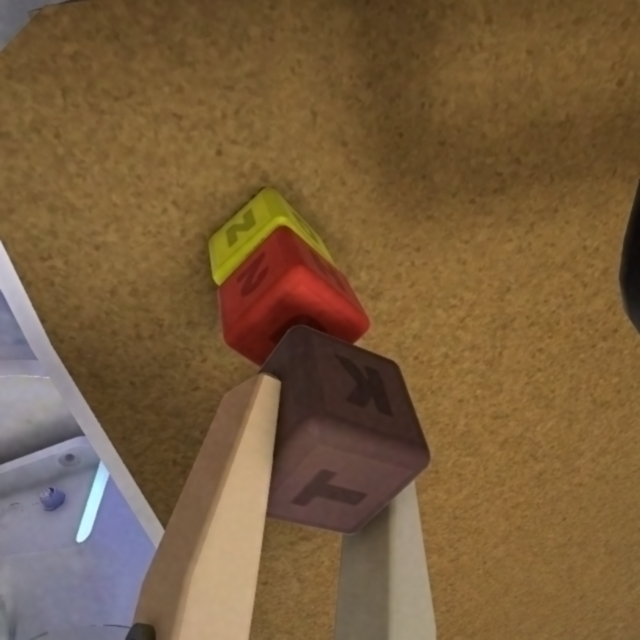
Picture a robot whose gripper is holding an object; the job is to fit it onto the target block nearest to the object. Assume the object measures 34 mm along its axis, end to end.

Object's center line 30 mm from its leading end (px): [332, 474]
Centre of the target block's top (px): [300, 336]
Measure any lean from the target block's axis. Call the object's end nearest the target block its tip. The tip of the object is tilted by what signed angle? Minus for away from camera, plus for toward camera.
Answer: +5°
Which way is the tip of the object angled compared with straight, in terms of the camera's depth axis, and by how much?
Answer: Toward the camera, 5°
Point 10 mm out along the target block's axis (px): [307, 355]
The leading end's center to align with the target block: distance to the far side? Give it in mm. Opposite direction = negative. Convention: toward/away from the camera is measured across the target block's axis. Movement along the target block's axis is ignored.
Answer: -2
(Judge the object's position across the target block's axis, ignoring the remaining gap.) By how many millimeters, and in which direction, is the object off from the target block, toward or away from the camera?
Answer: 2 mm away from the camera
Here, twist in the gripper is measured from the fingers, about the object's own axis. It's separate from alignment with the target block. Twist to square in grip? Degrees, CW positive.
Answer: +6°
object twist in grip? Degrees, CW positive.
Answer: -6°
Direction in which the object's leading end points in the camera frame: [-0.14, -0.63, 0.77]
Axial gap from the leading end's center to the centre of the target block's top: 20 mm
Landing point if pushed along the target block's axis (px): [301, 340]
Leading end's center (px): [315, 381]
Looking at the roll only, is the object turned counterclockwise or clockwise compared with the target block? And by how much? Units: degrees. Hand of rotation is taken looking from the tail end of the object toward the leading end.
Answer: Counterclockwise, 15°
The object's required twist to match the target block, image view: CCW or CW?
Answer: CW
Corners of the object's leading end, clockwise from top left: [294, 317], [398, 359], [332, 432], [233, 402]
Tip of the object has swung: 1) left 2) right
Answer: 2
